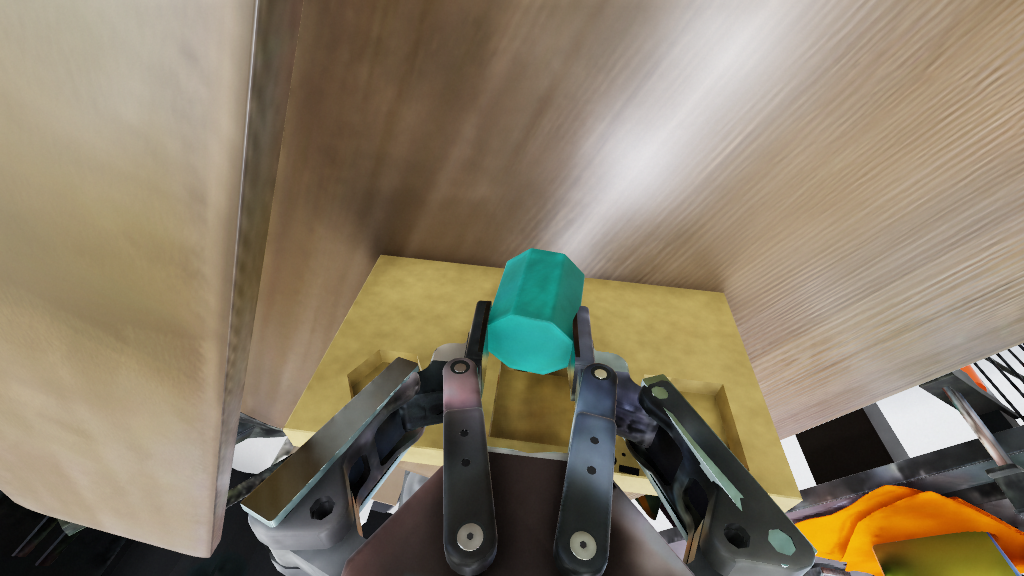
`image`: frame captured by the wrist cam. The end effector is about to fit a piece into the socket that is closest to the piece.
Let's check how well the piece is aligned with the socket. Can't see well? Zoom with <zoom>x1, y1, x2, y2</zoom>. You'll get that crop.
<zoom>450, 250, 690, 490</zoom>
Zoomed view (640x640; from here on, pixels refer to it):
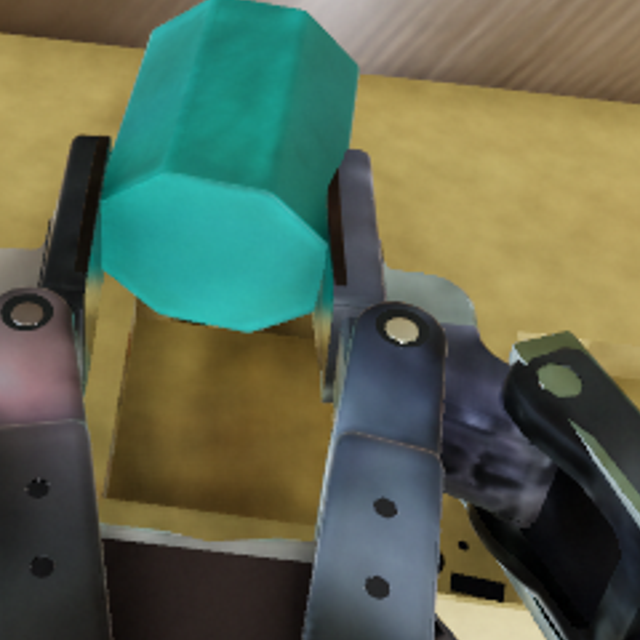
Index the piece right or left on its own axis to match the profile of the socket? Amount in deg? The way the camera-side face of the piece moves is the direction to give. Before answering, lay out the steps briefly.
Across its leading end, its midline runs from (174, 219) to (274, 239)
Matched to the socket, that would run from (173, 223) to (275, 235)
So it's rolled about 5° left
So: Right, 5°
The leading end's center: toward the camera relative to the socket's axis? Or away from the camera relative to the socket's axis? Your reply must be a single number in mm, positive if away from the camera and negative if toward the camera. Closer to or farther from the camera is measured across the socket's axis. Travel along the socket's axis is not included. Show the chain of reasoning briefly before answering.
Leading end at (224, 229), socket at (230, 396)
Gap along the axis ≈ 20.4 mm
Pushed straight in, it lands at (215, 297)
Its miss has a component of 95.2 px away from the camera
Scale that way ≈ 4.52 px/mm
Offset = 95.2 / 4.52 = 21.1 mm
So: 21.1
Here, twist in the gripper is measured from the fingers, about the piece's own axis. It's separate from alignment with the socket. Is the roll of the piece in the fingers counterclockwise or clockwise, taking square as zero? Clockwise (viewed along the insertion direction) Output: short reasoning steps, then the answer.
Across its leading end, its midline runs from (174, 219) to (274, 239)
Square in the fingers, that would run from (173, 225) to (275, 233)
So it's rolled about 8° clockwise
So: Clockwise
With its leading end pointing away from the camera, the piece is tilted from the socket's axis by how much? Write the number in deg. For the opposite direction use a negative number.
3
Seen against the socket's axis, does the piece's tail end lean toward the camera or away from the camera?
Toward
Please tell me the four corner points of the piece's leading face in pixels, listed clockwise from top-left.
(195, 138), (289, 155), (257, 335), (149, 313)
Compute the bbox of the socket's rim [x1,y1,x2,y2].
[101, 284, 341, 529]
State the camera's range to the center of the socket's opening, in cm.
20.3 cm
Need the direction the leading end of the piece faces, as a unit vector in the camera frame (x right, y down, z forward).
[-0.04, 0.69, 0.72]
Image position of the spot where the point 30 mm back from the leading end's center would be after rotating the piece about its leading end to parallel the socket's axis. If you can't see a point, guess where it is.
(239, 110)
